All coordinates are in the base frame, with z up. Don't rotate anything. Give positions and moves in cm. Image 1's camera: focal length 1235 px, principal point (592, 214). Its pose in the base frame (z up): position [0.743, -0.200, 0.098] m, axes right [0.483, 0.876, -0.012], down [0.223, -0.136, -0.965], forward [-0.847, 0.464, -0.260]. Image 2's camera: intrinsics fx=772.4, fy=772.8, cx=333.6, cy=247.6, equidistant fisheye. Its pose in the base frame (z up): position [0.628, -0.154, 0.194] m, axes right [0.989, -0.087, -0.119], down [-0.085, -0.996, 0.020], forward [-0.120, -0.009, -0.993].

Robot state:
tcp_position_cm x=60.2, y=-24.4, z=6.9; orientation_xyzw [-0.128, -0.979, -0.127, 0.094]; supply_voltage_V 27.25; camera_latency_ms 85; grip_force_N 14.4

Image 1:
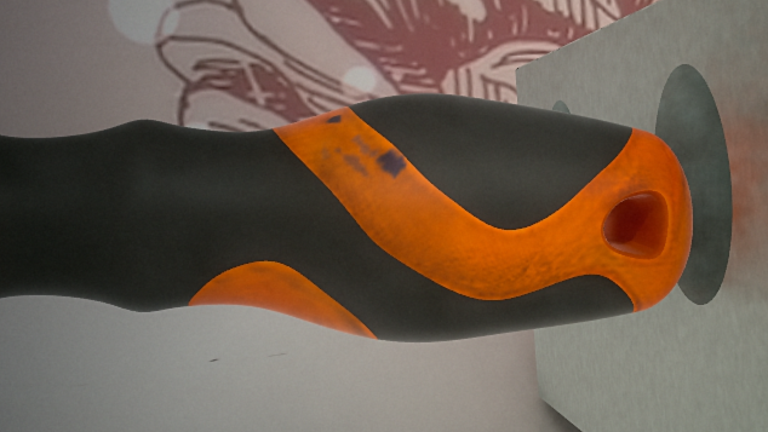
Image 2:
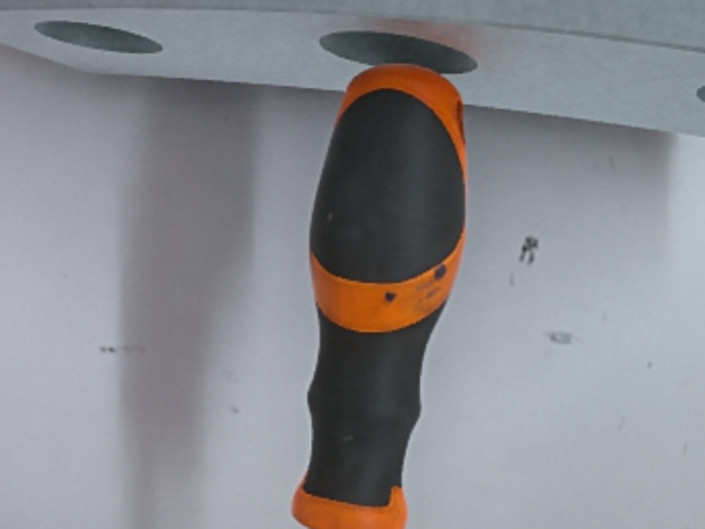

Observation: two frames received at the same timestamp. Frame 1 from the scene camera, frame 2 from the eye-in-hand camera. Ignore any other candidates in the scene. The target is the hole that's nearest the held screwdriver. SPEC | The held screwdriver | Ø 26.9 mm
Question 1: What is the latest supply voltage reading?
27.25 V
